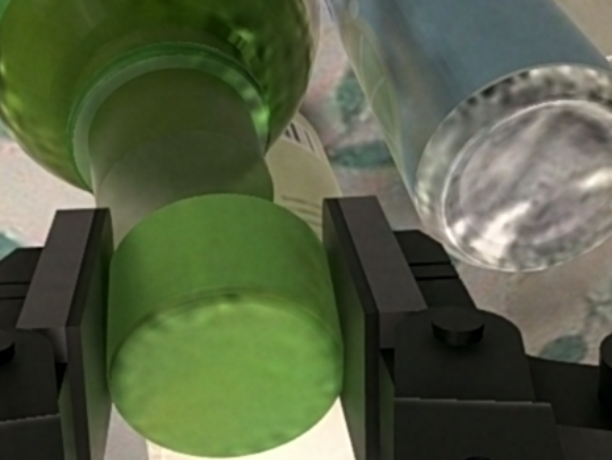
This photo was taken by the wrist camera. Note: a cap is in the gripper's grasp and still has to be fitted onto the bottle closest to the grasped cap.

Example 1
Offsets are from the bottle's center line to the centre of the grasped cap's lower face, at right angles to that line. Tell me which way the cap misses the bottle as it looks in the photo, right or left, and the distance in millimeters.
Right, 2.0 millimeters
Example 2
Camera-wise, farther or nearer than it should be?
Nearer
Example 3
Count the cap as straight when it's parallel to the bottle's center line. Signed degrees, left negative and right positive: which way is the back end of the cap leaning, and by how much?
-5.5°
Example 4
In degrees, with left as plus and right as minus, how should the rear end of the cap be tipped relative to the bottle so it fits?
-5.5°
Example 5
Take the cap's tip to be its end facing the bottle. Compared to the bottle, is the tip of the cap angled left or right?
Right.
